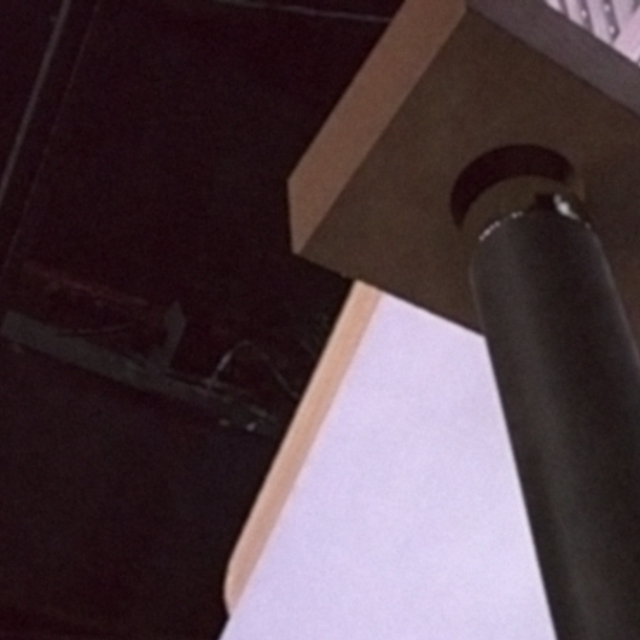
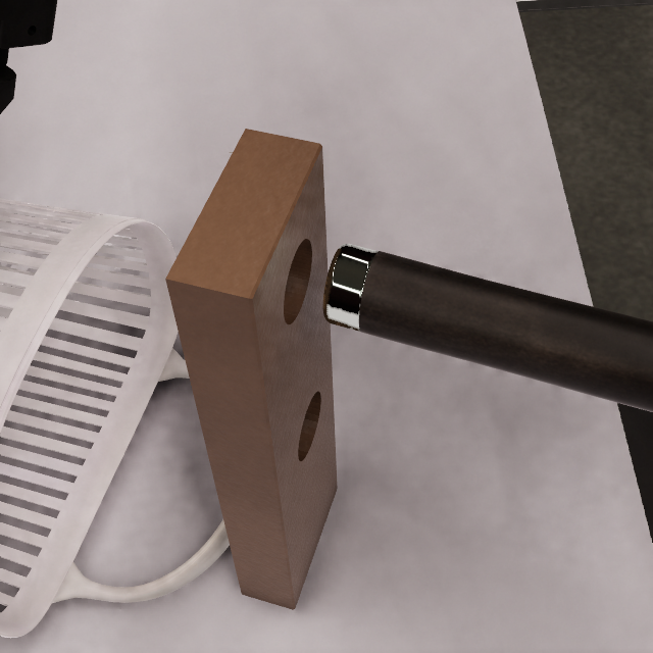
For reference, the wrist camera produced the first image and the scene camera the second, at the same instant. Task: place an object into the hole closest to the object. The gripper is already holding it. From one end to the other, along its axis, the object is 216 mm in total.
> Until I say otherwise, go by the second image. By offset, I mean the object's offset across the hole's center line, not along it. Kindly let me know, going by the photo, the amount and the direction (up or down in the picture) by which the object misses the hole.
Up, 1.8 mm
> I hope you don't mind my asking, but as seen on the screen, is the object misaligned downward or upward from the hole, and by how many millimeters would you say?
Upward, 1.8 mm
